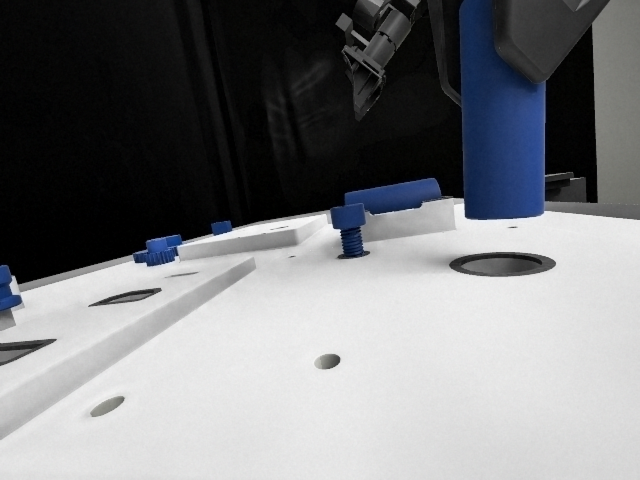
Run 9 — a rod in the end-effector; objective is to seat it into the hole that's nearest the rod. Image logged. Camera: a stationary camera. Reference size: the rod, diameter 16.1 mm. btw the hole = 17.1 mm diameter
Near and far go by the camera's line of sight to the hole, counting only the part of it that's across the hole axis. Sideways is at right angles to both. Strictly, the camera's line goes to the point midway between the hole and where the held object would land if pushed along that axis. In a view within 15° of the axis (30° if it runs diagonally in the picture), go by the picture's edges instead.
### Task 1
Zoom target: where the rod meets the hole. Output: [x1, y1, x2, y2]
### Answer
[330, 30, 640, 340]
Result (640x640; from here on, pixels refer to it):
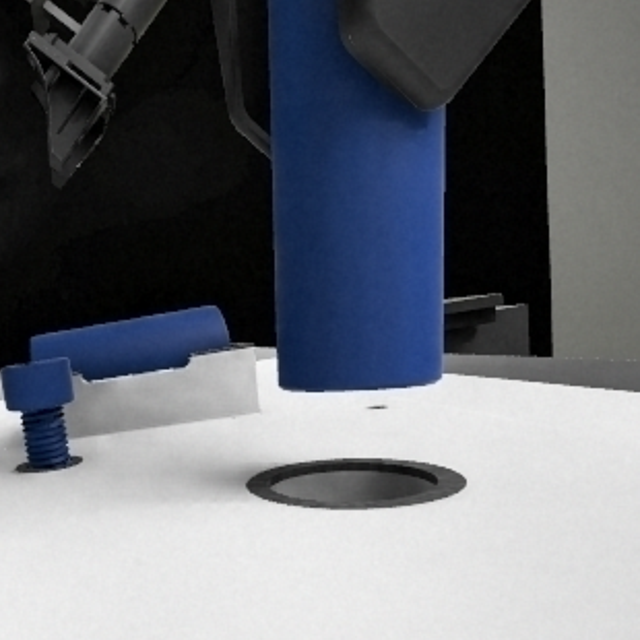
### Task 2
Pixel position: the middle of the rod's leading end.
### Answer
[354, 385]
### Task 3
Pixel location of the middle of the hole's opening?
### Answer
[346, 480]
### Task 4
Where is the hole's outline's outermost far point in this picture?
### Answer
[346, 462]
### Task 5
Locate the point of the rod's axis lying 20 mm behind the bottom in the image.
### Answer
[353, 210]
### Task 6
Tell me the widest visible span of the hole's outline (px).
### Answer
172
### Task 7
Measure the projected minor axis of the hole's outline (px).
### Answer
39
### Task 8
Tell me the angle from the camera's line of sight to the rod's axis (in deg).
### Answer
85.7
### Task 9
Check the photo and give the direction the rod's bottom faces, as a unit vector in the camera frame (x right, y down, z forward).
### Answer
[0.09, 0.99, 0.12]
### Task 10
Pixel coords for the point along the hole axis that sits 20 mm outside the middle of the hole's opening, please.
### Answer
[332, 312]
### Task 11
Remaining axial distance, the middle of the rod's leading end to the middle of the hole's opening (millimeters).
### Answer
11 mm
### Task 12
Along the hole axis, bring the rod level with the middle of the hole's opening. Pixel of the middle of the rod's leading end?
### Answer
[361, 475]
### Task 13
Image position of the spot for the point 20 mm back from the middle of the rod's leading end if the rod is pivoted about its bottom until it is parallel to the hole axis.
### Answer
[341, 211]
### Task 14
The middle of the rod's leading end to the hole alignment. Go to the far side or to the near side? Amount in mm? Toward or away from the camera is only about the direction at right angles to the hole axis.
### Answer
2 mm to the near side
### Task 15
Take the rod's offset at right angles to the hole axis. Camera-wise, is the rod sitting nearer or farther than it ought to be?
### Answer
farther
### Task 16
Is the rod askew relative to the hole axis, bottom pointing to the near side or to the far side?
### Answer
Near side
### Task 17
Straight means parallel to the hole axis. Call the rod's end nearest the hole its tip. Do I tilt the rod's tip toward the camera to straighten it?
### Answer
No.
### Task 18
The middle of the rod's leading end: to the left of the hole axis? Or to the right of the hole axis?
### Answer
Right
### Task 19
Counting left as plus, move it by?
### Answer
2 mm
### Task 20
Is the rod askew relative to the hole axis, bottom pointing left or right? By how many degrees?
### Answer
3.3 degrees left
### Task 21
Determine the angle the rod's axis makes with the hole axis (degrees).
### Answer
4.8
